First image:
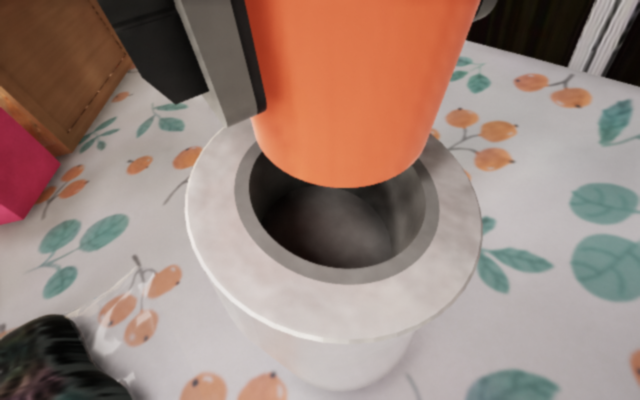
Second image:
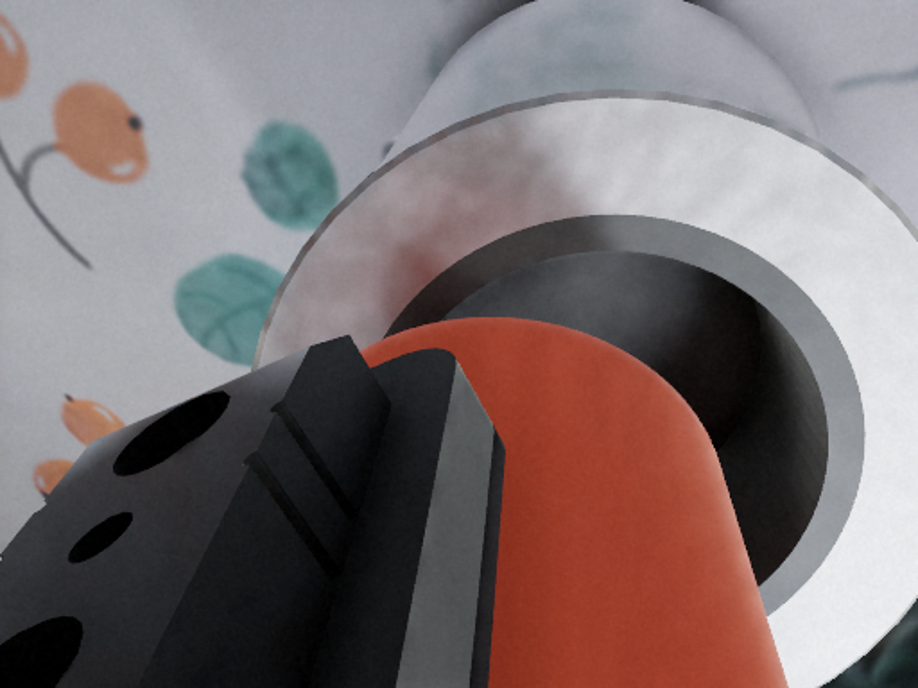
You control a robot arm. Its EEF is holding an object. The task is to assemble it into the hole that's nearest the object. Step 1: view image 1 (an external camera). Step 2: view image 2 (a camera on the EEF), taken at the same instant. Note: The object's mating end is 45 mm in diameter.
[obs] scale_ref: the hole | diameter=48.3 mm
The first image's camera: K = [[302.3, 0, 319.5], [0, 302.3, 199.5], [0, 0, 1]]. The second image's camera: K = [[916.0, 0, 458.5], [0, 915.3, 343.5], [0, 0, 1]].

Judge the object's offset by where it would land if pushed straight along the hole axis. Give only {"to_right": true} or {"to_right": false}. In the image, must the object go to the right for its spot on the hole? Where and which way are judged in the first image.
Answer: {"to_right": true}

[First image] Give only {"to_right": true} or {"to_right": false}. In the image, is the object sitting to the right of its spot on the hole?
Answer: {"to_right": false}

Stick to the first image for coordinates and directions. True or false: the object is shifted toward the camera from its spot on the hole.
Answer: False

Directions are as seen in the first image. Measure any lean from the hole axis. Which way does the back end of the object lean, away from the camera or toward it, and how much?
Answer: Toward the camera, 2.4 degrees.

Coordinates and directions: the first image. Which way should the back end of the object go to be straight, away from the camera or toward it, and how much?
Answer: Away from the camera, 2.4 degrees.

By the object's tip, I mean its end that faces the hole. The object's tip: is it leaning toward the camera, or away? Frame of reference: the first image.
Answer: away

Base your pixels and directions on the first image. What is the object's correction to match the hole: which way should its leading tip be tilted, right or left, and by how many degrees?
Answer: Left, 6.6 degrees

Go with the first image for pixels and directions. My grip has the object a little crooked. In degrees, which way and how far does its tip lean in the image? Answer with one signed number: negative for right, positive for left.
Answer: -6.6°
